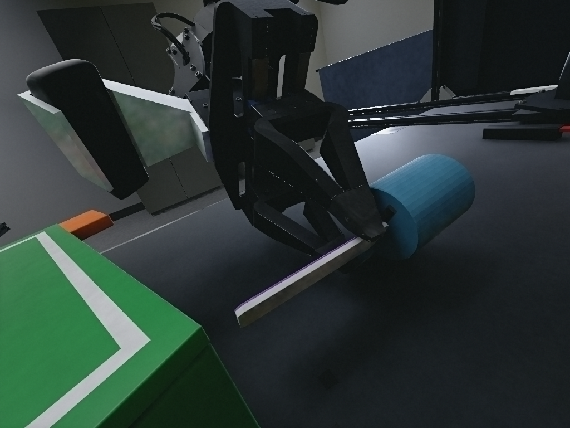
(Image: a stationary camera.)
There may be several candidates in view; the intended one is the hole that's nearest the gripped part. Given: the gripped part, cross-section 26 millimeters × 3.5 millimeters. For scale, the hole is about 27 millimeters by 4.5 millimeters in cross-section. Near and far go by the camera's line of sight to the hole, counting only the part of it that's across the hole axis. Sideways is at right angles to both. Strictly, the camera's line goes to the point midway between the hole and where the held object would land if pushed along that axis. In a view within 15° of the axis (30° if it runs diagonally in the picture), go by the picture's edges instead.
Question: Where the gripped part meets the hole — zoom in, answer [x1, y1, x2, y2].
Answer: [190, 188, 430, 428]
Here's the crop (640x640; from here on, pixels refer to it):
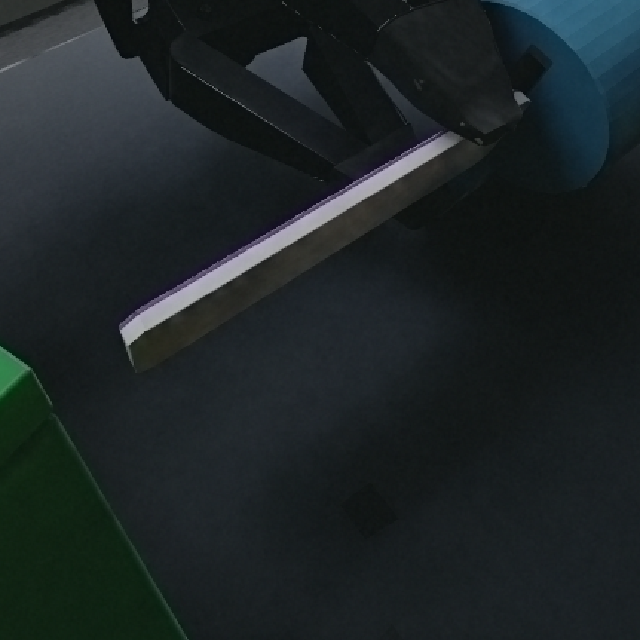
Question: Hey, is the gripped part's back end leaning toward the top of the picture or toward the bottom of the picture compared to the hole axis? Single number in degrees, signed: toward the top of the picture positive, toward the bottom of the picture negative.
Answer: 3
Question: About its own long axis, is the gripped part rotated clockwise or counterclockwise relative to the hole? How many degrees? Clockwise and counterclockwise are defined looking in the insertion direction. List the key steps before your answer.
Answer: Across its leading end, its midline runs from (496, 116) to (509, 129)
Matched to the hole, that would run from (496, 116) to (509, 129)
So it's rolled about 0°
Answer: 0 deg
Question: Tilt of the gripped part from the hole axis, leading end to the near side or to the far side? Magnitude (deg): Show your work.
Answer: Leading end at (502, 123)
50 mm back along its center line: (304, 244)
If it were straight, that would be at (313, 254)
The difference has a component of 2.1 px to the far side
At about 1.95 px/mm, that's 2.1 / 1.95 = 1.1 mm
Its back end leans asin(1.1 / 50) = 1° that way, so its leading end points to the near side
Answer: 1 deg to the near side
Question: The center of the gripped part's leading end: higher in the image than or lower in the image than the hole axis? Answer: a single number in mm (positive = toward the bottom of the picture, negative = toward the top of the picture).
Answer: 3.5
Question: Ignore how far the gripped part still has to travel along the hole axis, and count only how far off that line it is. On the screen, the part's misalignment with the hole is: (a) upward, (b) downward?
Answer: (b) downward
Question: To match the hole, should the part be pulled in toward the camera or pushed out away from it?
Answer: Pulled in
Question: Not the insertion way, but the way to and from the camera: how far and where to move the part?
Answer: 3.8 mm closer to the camera
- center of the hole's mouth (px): (506, 99)
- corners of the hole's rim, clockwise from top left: (527, 51), (546, 68), (487, 140), (472, 125)
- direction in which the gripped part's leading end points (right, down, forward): [0.84, -0.39, 0.37]
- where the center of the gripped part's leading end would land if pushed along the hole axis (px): (506, 120)
